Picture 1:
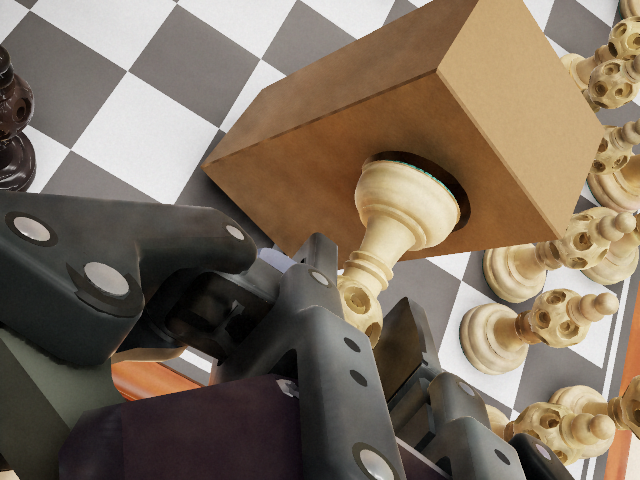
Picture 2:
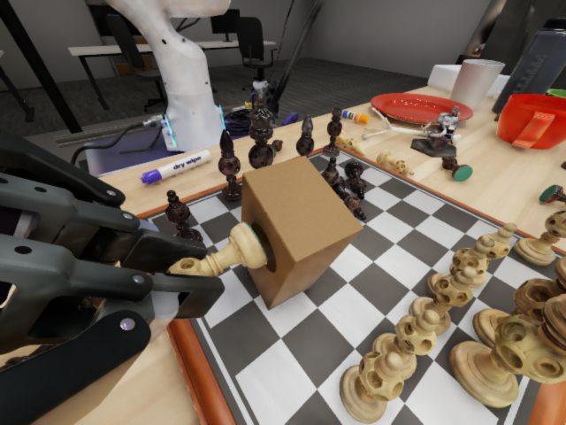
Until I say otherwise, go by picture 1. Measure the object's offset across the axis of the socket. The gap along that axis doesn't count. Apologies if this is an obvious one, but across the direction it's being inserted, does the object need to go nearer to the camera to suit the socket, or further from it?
further

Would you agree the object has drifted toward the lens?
Yes

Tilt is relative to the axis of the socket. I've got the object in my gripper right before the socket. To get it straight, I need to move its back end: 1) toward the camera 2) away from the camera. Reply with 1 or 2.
1
